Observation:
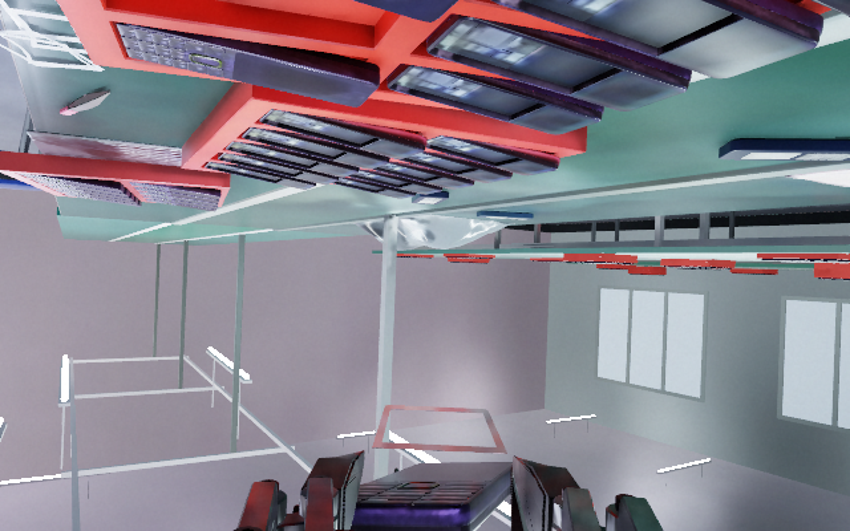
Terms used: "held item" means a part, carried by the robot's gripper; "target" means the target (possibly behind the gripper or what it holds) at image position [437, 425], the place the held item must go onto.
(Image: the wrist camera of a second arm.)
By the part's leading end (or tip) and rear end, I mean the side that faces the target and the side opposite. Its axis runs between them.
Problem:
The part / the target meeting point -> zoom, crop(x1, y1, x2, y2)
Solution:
crop(260, 251, 540, 531)
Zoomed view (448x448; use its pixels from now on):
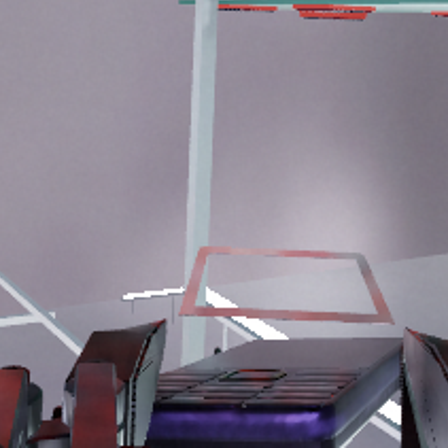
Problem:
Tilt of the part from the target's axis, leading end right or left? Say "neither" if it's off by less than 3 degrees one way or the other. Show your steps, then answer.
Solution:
Leading end at (279, 360)
10 mm back along its center line: (281, 400)
If it were straight, that would be at (278, 398)
The difference has a component of 3.2 px right
At about 3.84 px/mm, that's 3.2 / 3.84 = 0.8 mm
Its rear end leans asin(0.8 / 10) = 5° that way, so its leading end points left
Answer: Left
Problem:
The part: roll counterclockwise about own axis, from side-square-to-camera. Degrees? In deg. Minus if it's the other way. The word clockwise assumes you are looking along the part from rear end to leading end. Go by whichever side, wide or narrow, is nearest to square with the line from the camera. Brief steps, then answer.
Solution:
Across its leading end, its midline runs from (184, 361) to (380, 360)
Square to the camera, that would run from (178, 364) to (381, 356)
So it's rolled about 15° counterclockwise
Answer: 15
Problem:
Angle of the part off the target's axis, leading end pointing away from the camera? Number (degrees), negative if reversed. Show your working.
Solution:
Leading end at (279, 360)
10 mm back along its center line: (281, 400)
If it were straight, that would be at (278, 398)
The difference has a component of 3.0 px towards the camera
At about 1.44 px/mm, that's 3.0 / 1.44 = 2.1 mm
Its rear end leans asin(2.1 / 10) = 12° that way, so its leading end points away from the camera
Answer: 12
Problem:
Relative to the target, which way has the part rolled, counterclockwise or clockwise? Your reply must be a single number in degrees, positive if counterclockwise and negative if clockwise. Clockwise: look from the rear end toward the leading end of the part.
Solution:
16
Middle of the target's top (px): (283, 279)
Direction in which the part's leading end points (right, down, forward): [-0.04, -0.98, 0.21]
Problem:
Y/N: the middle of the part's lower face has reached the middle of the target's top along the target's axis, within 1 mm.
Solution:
No
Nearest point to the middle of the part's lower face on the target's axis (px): (280, 360)
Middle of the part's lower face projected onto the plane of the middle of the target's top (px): (282, 279)
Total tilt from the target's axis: 13 degrees
